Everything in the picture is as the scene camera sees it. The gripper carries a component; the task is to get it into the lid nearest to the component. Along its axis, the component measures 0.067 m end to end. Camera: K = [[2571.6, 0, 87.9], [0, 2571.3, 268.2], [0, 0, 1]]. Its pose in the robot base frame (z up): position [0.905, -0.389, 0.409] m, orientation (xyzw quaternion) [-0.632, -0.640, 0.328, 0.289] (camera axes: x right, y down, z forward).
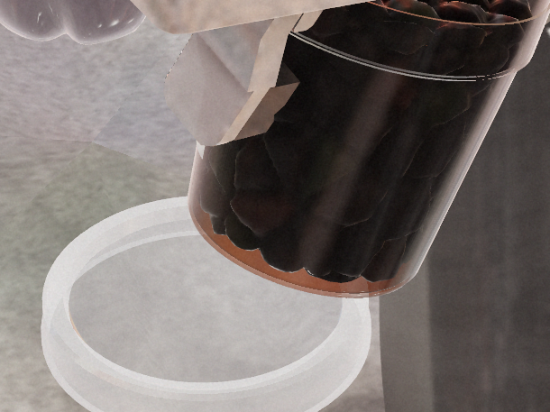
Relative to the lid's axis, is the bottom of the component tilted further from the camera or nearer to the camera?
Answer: nearer
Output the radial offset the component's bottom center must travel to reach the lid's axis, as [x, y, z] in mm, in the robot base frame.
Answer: [7.0, -20.6, 0.0]
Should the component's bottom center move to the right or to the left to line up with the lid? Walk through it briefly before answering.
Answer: Bottom at [301, 235], lid at [204, 289]
Gap along the axis ≈ 8.8 mm
Pushed straight in, it lands at [301, 268]
Its miss has a component of 96.6 px to the right
Scale that way ≈ 4.72 px/mm
Offset = 96.6 / 4.72 = 20.5 mm
So: left
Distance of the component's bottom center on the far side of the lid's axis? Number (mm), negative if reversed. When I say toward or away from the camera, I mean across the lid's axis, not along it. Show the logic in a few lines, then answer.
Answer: Bottom at [301, 235], lid at [204, 289]
Gap along the axis ≈ 8.8 mm
Pushed straight in, it lands at [301, 268]
Its miss has a component of 21.2 px further from the camera
Scale that way ≈ 2.93 px/mm
Offset = 21.2 / 2.93 = 7.2 mm
So: 7.2
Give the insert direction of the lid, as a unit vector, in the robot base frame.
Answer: [0.00, 0.00, -1.00]
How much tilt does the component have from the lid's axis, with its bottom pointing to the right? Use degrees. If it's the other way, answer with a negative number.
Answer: -16
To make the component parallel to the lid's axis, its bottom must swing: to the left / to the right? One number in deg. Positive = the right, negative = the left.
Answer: 16
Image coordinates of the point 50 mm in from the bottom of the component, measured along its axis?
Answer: [371, 24]
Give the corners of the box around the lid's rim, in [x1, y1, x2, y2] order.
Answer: [64, 205, 346, 381]
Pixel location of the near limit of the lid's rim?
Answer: [203, 382]
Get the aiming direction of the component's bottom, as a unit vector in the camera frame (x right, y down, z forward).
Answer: [-0.24, 0.85, 0.48]
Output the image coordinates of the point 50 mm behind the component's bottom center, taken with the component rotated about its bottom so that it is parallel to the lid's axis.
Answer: [303, 35]
